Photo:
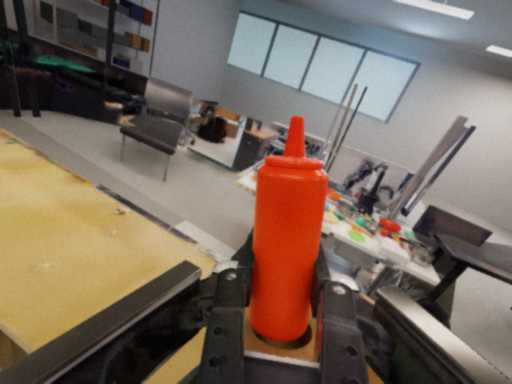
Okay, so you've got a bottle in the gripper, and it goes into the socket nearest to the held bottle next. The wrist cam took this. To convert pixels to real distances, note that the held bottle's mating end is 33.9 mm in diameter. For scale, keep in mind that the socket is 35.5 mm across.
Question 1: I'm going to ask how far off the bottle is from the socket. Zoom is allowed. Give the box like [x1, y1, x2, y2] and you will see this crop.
[110, 104, 390, 384]
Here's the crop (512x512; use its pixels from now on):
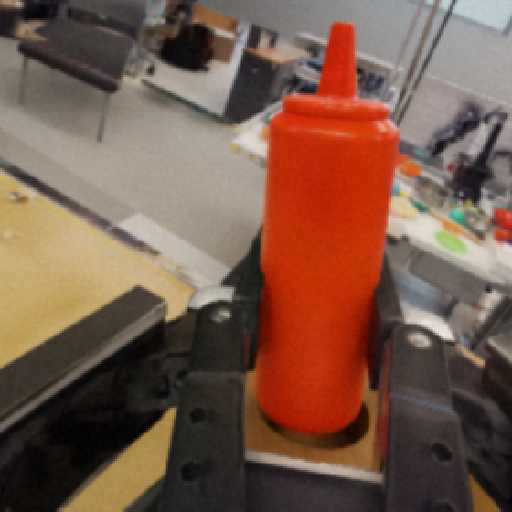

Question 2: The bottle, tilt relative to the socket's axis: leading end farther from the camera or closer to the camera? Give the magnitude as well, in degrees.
farther, 9°

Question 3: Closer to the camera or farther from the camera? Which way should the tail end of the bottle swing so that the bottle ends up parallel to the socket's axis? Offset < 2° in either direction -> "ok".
farther

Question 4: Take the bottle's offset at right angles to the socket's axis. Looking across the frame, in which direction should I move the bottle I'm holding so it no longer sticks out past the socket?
To the right.

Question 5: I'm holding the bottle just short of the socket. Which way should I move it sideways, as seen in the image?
Right.

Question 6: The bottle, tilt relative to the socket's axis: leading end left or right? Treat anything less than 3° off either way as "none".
none
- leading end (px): (306, 393)
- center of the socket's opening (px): (312, 406)
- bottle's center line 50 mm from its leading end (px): (321, 246)
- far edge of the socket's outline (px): (316, 374)
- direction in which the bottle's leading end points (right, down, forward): [-0.06, 0.97, 0.23]
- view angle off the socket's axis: 56°
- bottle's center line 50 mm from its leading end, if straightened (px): (325, 238)
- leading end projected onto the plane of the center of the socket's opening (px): (305, 404)
